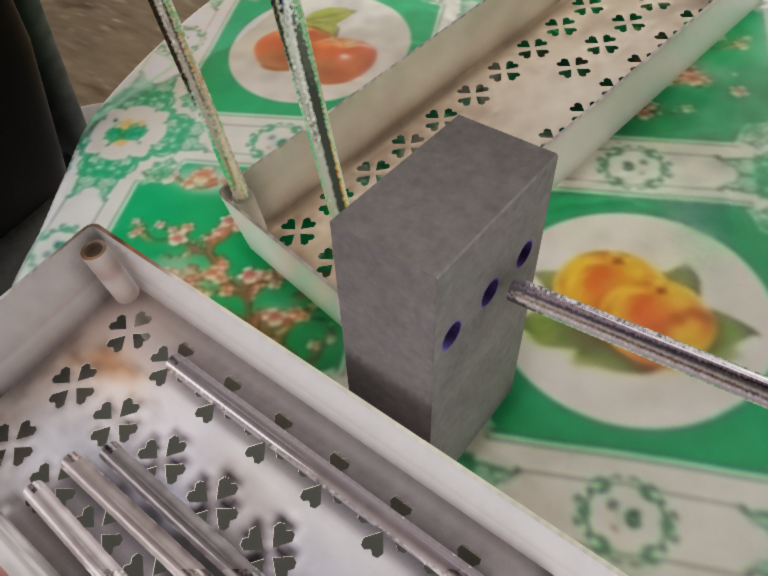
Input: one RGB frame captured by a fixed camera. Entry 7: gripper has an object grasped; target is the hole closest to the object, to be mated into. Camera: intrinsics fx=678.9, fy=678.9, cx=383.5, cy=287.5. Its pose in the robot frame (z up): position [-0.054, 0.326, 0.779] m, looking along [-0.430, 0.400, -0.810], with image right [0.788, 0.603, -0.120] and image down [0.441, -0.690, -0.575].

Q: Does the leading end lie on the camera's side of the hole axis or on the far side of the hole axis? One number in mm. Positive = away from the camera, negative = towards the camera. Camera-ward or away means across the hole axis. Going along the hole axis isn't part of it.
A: +3

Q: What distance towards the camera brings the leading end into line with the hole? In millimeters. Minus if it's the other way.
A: +3

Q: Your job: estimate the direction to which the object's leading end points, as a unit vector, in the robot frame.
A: [-1.00, -0.07, -0.05]

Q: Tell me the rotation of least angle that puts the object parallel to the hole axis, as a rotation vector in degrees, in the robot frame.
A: [0, 3, -4]

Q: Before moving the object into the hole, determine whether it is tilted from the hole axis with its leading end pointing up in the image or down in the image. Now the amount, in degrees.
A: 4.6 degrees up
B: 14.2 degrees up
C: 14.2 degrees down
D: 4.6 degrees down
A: D

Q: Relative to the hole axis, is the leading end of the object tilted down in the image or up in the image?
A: Down

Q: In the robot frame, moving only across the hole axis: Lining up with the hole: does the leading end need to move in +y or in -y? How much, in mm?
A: -y, 5 mm
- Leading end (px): [512, 288]
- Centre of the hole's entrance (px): [489, 292]
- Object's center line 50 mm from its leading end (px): [684, 358]
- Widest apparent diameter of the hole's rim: 30 px
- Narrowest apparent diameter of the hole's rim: 9 px
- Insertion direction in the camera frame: [-0.79, -0.44, 0.43]
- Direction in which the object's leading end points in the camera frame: [-0.82, -0.37, 0.44]
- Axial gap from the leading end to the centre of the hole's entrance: 5 mm
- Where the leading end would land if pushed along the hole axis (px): [498, 281]
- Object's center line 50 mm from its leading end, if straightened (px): [678, 372]
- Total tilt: 4.6 degrees
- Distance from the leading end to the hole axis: 5 mm
